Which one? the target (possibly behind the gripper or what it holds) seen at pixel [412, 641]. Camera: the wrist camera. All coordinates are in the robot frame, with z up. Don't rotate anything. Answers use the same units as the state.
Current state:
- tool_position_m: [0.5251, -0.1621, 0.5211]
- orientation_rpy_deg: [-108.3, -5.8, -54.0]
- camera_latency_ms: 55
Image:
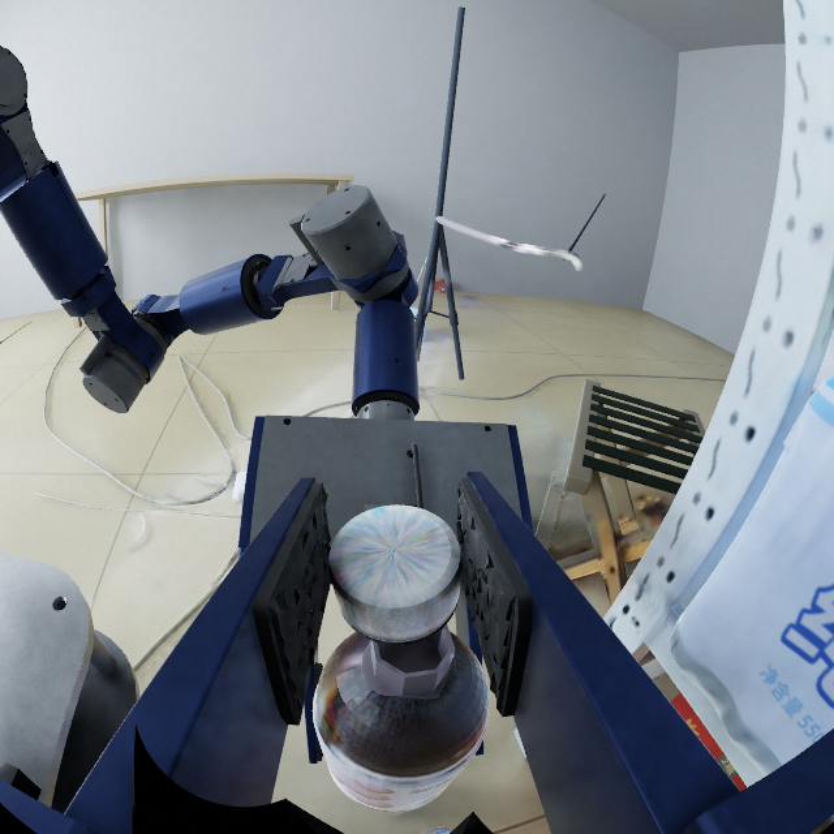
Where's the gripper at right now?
[0.5251, -0.1621, 0.5211]
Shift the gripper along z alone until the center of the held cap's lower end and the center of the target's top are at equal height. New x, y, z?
[0.5251, -0.1621, 0.4940]
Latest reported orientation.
[-108.3, -5.8, -54.0]
